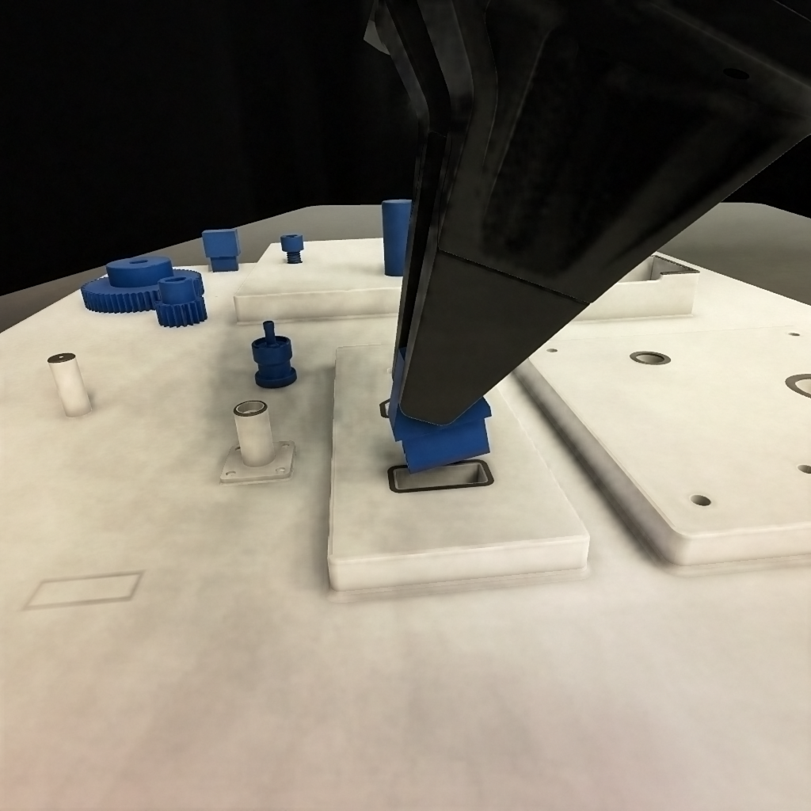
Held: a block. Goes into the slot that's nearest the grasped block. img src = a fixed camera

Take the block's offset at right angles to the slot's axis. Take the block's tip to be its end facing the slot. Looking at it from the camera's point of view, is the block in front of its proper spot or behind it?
behind
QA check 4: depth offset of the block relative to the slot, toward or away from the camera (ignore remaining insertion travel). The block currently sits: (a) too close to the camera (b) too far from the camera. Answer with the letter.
b
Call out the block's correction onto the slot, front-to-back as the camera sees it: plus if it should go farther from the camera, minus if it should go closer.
-1.0 mm
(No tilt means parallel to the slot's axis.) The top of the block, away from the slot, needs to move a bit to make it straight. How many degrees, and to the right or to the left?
11° to the right
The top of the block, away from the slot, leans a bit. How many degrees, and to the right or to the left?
11° to the left
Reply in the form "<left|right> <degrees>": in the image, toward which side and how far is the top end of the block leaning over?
left 11
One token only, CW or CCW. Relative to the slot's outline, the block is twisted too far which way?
CCW
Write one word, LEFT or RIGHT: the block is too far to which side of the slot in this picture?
RIGHT
